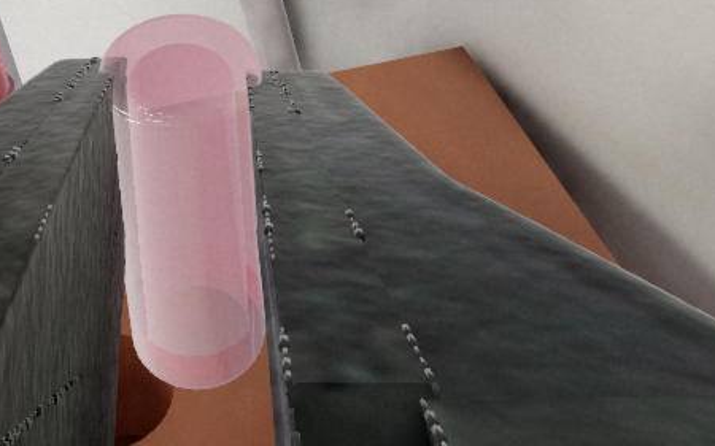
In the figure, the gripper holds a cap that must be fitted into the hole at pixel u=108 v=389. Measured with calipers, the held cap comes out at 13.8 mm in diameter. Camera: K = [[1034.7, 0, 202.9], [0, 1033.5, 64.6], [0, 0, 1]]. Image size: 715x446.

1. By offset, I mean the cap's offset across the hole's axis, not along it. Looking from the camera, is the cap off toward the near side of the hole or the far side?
Near side

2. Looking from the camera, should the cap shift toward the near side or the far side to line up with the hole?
Far side

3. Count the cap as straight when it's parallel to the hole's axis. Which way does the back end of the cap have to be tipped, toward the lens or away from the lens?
Away from the lens

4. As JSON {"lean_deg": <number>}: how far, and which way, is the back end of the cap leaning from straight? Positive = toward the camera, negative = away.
{"lean_deg": 3.8}
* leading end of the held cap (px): (198, 329)
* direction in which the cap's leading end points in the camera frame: [0.04, 0.71, 0.70]
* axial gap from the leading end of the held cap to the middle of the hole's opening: 0.016 m
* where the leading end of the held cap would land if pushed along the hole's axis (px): (204, 412)
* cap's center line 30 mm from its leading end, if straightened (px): (184, 121)
